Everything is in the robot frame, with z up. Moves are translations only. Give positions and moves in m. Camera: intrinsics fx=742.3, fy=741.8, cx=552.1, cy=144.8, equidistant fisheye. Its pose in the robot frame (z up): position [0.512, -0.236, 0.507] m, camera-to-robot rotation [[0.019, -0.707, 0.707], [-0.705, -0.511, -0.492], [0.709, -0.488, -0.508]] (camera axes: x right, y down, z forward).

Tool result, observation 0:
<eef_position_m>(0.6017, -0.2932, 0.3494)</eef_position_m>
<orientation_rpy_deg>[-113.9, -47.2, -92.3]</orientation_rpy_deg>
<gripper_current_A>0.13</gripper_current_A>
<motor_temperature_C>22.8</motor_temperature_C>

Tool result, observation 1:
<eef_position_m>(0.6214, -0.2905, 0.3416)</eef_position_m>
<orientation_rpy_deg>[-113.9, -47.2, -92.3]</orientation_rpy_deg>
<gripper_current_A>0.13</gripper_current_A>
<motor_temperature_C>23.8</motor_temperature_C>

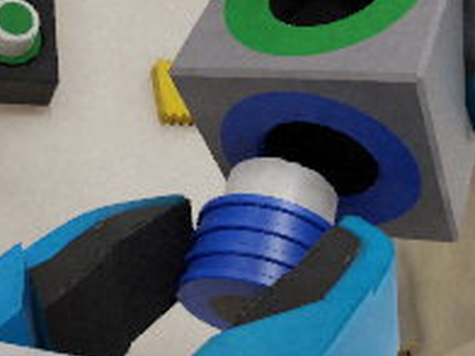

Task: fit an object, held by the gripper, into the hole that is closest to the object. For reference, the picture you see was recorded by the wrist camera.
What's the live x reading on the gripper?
0.6214 m
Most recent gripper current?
0.13 A
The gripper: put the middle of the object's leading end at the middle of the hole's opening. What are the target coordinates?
(0.6232, -0.2932, 0.3556)
